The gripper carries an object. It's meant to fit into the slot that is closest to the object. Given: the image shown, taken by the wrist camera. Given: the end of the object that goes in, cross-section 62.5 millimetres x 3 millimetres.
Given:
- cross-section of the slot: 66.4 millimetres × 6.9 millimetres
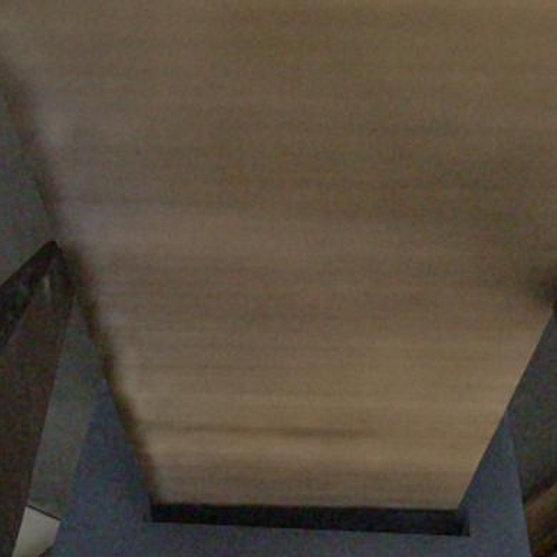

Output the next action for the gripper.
Tilt the object's back end 15.1° to the far side, pivoting on its leading end. Move the object 2.2 mm to the near side. Then push it straight in.
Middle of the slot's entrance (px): (307, 515)
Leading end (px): (304, 502)
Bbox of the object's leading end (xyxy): [150, 490, 454, 513]
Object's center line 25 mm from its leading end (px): (308, 452)
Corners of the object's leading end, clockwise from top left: (152, 490), (453, 500), (454, 513), (150, 504)
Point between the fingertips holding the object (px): (319, 255)
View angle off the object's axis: 21.0°
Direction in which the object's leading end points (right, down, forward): [-0.07, 0.52, 0.85]
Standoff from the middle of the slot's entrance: 1.3 mm
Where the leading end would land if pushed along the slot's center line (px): (303, 506)
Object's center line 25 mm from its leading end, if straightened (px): (307, 421)
